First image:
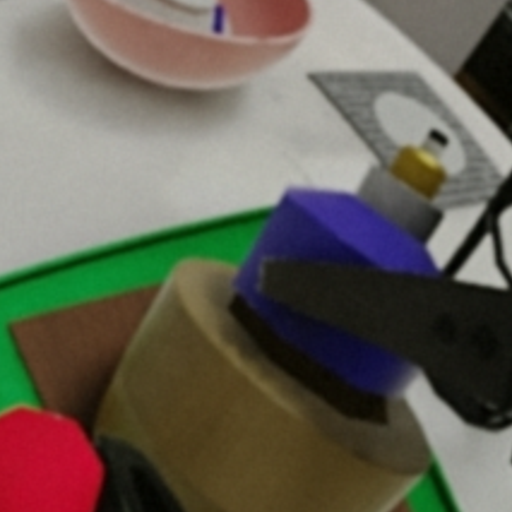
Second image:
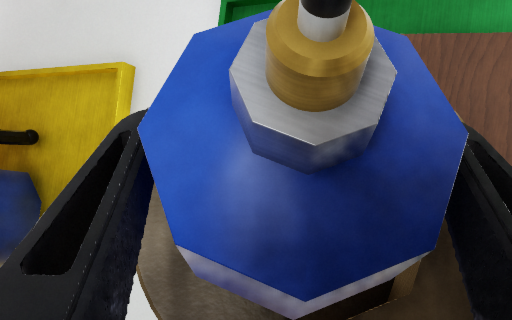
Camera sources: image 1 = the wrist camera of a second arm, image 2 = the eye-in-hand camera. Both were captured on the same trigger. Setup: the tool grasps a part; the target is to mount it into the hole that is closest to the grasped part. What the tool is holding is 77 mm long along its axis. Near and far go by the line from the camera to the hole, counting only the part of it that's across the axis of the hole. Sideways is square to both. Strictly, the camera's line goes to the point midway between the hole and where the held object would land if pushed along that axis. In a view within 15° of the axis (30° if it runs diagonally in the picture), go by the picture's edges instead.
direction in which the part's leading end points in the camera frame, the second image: [0.01, 0.40, 0.92]
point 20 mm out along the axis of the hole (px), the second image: [325, 180]
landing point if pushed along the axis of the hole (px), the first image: [302, 352]

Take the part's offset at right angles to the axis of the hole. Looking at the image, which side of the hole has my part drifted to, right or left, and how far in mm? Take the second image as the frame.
Left, 7.8 mm

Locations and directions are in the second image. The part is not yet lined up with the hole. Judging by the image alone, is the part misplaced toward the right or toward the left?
Toward the left
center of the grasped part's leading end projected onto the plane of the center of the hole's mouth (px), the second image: [289, 198]
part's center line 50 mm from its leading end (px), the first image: [399, 203]
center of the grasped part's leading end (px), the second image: [291, 187]
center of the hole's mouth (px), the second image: [316, 203]
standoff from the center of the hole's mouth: 10.6 mm
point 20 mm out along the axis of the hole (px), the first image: [345, 308]
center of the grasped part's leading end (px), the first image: [319, 328]
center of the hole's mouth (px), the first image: [312, 353]

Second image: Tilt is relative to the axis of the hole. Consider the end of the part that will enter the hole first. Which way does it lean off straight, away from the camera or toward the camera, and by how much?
Toward the camera, 1.7°

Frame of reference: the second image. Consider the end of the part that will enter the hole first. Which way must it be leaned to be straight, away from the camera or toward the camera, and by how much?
Away from the camera, 1.7°
